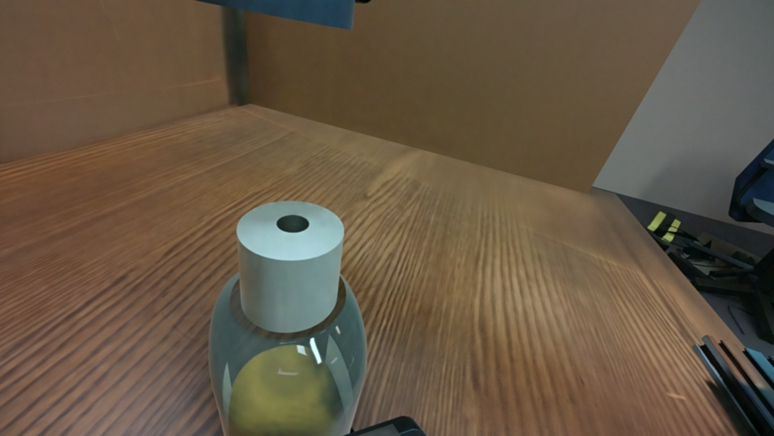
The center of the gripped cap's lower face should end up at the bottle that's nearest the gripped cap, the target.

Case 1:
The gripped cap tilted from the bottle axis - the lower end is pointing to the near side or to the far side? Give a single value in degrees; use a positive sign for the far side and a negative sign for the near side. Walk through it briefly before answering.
If it were straight, the gripped cap would be seen about 88° from end-on
It's seen about 89° from end-on
Its tail end leans 89 - 88 = 1° to the far side, so its lower end points to the near side
So: -1

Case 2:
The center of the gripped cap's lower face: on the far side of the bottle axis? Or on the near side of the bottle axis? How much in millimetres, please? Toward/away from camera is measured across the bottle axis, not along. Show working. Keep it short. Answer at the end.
Lower end at (265, 12), bottle at (293, 223)
Gap along the axis ≈ 44.4 mm
Pushed straight on, it lands at (270, 214)
Its miss has a component of 9.7 px to the far side
Scale that way ≈ 2.16 px/mm
Offset = 9.7 / 2.16 = 4.5 mm
So: far side, 4.5 mm
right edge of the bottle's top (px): (344, 223)
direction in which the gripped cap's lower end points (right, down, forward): [-0.17, 0.84, 0.51]
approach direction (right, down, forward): [-0.18, 0.83, 0.52]
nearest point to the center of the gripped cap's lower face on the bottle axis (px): (298, 20)
